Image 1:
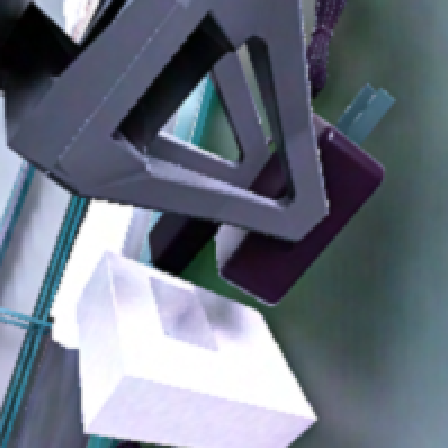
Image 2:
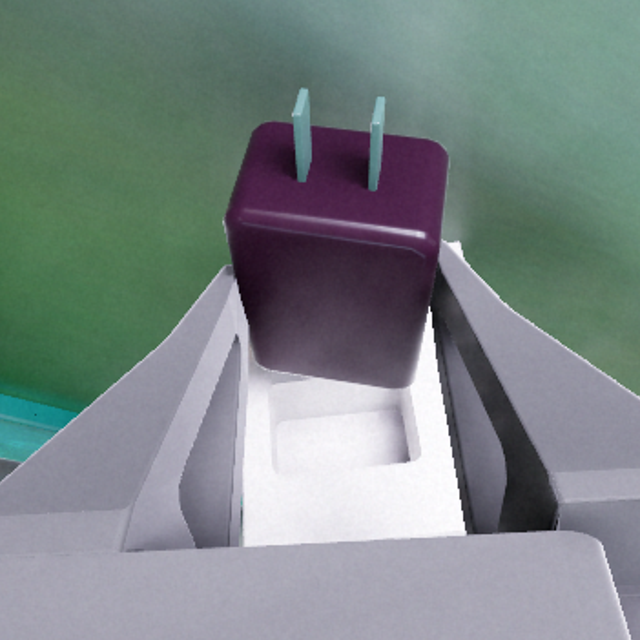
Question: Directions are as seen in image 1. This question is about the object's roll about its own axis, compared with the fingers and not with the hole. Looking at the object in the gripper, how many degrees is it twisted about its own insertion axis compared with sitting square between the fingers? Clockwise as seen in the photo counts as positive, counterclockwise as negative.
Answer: 12.1°
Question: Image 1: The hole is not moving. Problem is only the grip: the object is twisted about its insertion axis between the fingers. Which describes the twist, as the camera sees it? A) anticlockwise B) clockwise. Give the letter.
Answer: B
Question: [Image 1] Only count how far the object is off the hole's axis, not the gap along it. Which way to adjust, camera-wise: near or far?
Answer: Near.
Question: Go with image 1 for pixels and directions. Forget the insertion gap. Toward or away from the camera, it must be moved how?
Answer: Toward the camera
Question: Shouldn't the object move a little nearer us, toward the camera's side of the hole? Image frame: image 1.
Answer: Yes
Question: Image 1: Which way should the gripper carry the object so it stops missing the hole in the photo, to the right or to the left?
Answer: It should carry it to the left.
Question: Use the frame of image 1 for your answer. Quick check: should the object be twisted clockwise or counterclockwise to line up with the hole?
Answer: counterclockwise
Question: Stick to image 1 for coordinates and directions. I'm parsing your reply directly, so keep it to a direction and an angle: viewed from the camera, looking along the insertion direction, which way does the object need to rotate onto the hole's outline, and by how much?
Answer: counterclockwise 16.0°
